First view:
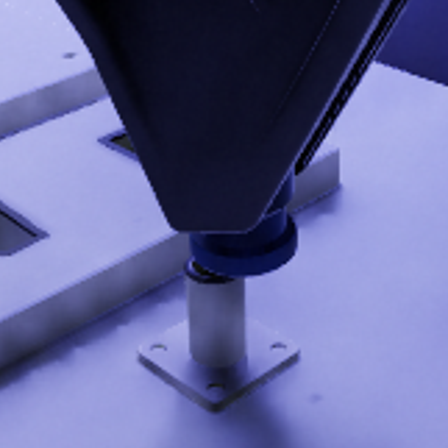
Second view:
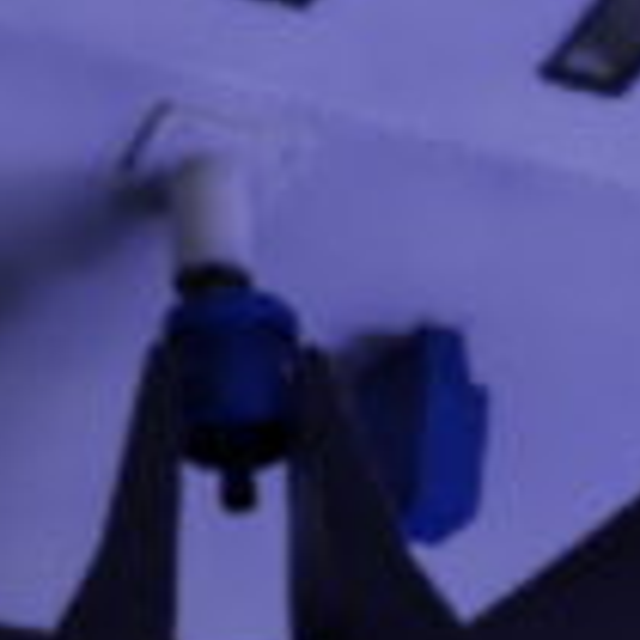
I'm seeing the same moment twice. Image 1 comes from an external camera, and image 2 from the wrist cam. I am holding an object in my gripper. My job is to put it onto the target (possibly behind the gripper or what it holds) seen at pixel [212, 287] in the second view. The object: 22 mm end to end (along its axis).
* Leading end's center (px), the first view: (244, 248)
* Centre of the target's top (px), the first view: (214, 263)
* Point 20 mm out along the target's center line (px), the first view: (208, 133)
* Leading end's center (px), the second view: (230, 322)
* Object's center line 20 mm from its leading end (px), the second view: (235, 489)
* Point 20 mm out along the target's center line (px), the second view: (219, 453)
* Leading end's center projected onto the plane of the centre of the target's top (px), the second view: (229, 305)
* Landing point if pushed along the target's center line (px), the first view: (244, 261)

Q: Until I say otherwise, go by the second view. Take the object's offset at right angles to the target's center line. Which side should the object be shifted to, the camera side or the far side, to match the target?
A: The camera side, 4 mm.

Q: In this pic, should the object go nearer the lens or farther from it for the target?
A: Nearer

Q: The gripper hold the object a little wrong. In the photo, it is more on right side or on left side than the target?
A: Right side

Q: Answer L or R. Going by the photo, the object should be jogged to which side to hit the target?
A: L
